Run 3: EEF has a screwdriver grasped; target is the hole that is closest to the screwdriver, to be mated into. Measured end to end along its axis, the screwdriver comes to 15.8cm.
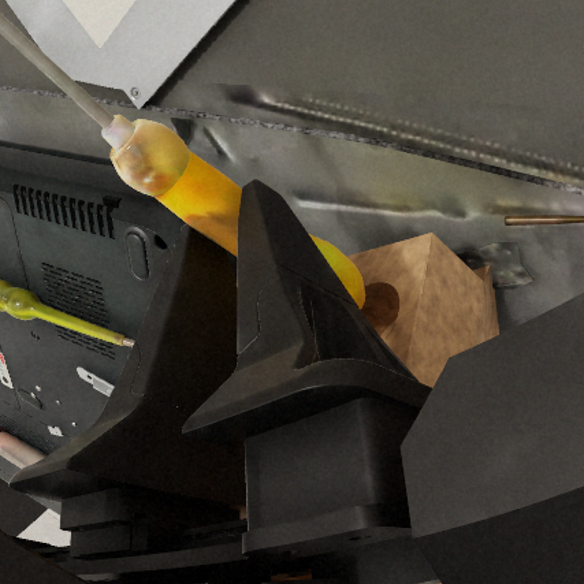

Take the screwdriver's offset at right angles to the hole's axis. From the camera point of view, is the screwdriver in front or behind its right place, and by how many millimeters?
Behind, 6.8 mm

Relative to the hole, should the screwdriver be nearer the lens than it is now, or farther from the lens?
Nearer
